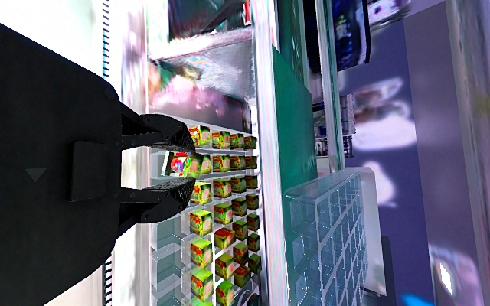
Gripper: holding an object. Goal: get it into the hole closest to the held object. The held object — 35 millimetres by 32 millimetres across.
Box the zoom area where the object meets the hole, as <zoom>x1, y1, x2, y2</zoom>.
<zoom>120, 110, 220, 210</zoom>
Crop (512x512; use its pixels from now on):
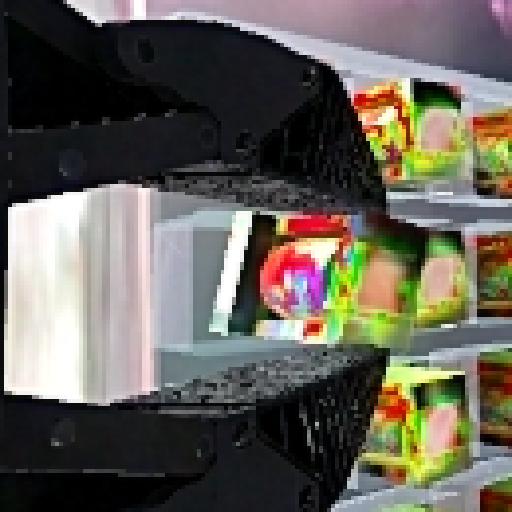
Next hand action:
Twist the object 12° counterclockwise, as seen from its back end. Then slide it straight in.
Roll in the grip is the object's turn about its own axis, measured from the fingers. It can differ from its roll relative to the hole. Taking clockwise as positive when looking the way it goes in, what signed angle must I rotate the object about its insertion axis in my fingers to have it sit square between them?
-12°
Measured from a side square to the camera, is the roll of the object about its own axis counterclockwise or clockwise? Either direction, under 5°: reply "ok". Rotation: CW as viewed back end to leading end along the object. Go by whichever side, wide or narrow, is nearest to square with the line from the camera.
clockwise
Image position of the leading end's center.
[276, 282]
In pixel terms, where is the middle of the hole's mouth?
[267, 280]
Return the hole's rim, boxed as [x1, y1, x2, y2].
[191, 208, 333, 358]
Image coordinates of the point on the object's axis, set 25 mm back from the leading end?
[325, 282]
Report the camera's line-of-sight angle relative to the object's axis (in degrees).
28
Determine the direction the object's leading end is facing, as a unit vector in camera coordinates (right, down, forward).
[-0.81, 0.06, 0.58]
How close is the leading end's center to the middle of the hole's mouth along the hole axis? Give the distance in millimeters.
3 mm
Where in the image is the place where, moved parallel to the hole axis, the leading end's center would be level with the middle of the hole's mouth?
[270, 282]
